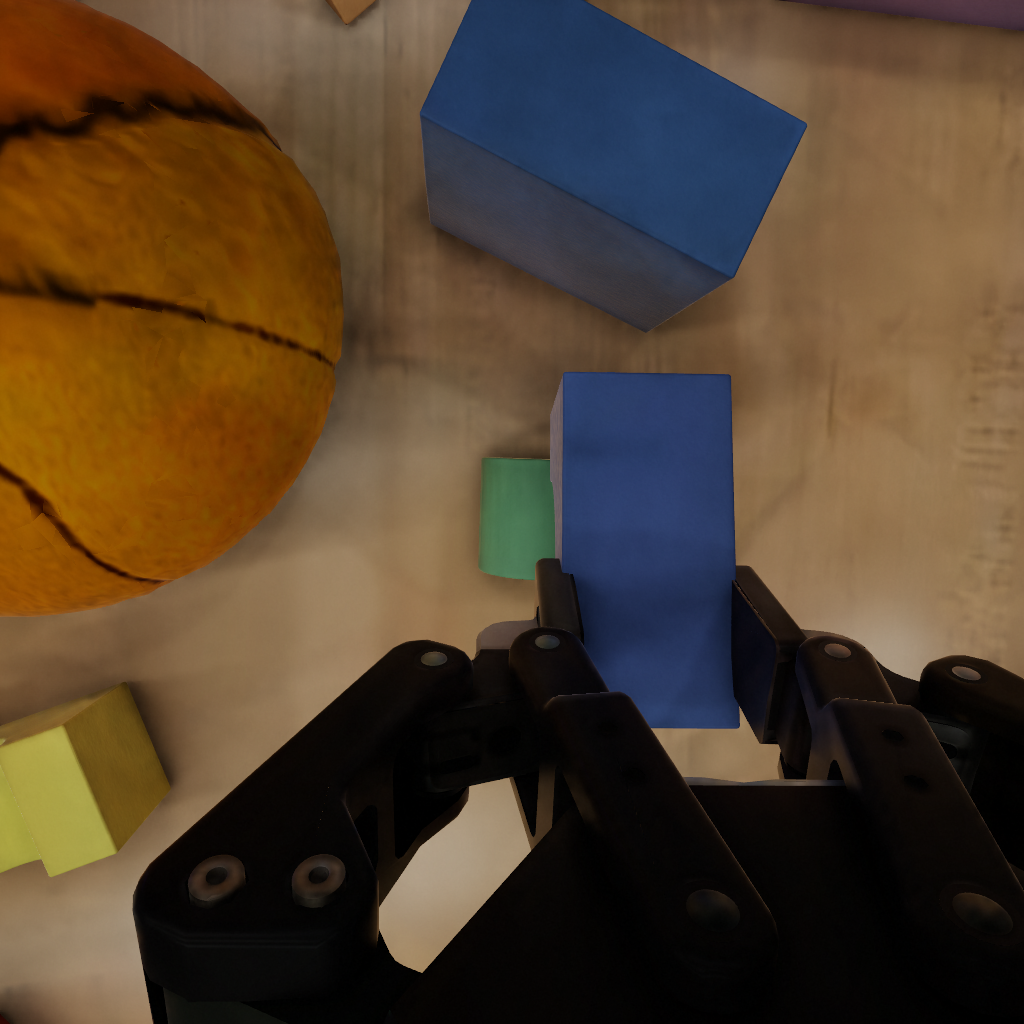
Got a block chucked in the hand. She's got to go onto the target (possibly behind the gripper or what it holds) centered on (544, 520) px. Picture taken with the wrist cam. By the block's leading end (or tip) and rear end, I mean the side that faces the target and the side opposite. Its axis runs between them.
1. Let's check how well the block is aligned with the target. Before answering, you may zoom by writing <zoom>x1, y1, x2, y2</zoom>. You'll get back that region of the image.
<zoom>310, 240, 820, 750</zoom>
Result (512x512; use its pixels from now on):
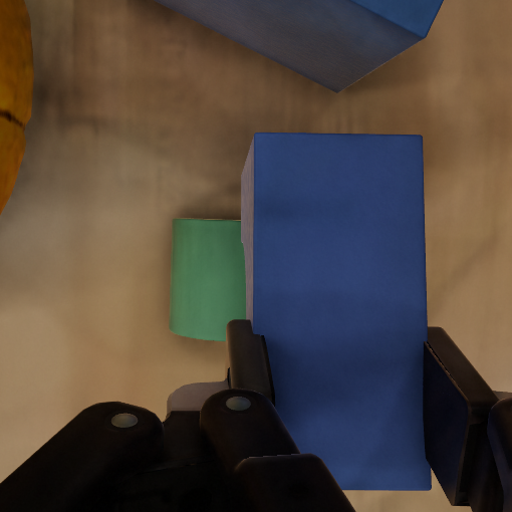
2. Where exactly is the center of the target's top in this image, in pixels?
(235, 281)
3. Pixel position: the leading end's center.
(310, 316)
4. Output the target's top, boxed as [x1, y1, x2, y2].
[213, 220, 257, 341]
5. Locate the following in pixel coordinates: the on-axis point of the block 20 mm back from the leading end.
(325, 312)
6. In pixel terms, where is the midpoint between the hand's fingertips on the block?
(329, 360)
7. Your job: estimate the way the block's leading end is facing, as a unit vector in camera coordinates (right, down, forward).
[-0.03, 0.11, 0.99]
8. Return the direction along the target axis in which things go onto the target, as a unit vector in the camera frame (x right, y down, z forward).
[-0.07, -0.08, 0.99]
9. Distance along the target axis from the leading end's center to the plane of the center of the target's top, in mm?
Can't tell exactly from nearly end-on: roughly 22 to 44 mm. A look from the side would help.
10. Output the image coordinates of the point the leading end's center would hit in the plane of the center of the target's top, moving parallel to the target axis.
(291, 304)
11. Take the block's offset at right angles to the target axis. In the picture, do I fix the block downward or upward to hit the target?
Fix it upward in the picture.
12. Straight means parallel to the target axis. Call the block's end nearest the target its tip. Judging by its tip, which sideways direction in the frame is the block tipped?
Right
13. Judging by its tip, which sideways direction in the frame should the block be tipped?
Left
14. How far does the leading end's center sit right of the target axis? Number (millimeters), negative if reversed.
16.7
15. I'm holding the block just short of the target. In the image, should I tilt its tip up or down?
Up
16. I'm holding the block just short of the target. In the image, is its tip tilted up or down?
Down
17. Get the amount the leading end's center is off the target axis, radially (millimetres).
18.0
